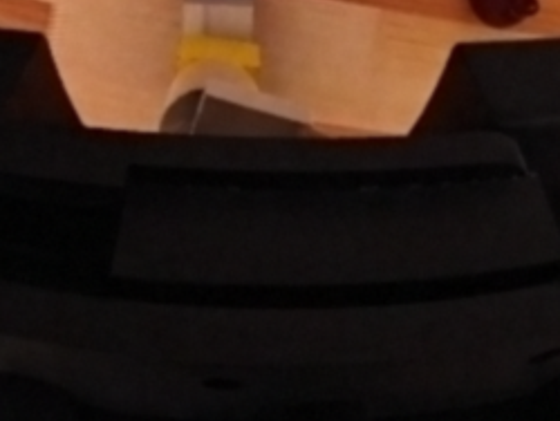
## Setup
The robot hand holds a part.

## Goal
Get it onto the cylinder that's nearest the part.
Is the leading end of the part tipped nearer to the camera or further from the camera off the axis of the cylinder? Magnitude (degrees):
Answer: 0°

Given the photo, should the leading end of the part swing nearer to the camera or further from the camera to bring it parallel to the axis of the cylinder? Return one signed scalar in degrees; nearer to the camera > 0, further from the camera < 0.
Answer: 0

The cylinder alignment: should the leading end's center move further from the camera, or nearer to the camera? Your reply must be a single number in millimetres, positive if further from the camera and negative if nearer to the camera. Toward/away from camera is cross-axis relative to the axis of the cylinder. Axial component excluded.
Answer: 1.8

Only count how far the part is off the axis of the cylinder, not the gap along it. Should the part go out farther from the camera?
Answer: Yes

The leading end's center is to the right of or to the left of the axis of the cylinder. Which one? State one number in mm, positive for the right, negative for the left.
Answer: 9.4

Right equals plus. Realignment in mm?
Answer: -9.4 mm

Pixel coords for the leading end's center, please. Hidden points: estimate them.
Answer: (242, 135)

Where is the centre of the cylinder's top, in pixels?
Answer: (210, 134)

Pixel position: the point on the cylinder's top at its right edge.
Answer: (262, 137)

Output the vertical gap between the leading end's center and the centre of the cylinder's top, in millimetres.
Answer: 3.2

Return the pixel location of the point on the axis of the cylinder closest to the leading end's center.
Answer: (209, 139)

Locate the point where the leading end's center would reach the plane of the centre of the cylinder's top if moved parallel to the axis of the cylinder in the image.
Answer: (242, 131)
